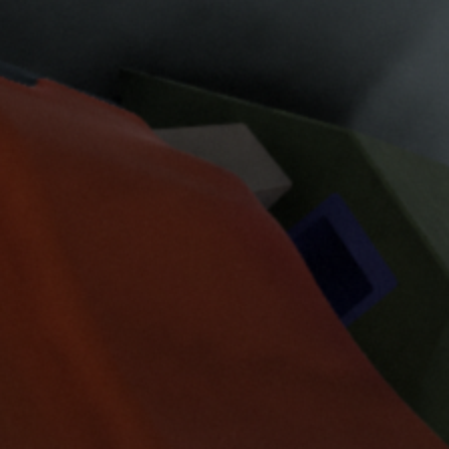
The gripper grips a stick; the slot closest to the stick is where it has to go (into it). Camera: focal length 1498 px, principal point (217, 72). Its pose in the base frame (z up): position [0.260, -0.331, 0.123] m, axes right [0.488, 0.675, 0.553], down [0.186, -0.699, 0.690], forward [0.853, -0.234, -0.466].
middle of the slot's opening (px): (272, 315)
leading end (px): (202, 216)
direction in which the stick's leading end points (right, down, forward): [0.40, 0.00, 0.91]
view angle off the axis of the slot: 27 degrees
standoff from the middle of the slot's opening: 4.0 mm
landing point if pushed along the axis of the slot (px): (223, 220)
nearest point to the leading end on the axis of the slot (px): (251, 312)
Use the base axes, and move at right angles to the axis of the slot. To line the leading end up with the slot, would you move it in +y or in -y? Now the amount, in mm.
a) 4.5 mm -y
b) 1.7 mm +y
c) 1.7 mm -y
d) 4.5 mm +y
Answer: c
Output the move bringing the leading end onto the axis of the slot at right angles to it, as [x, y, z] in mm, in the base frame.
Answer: [0.0, -1.7, 9.9]
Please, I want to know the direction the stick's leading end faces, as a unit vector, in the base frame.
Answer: [0.98, 0.06, -0.20]
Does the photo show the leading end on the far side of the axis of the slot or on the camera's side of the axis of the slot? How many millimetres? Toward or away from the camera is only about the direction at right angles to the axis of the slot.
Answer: far side, 6.4 mm
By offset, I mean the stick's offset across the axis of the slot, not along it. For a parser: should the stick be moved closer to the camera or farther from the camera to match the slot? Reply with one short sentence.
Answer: It should be moved closer to the camera.
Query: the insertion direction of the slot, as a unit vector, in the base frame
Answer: [1.00, 0.00, 0.00]
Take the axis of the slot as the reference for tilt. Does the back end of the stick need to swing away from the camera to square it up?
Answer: Yes
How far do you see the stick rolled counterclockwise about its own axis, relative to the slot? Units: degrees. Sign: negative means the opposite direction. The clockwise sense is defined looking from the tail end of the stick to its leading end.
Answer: 2
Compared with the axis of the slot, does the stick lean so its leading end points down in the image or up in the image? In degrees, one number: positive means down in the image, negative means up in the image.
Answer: -10
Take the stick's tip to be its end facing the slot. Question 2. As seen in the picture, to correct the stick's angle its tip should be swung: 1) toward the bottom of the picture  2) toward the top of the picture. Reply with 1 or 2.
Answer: 1
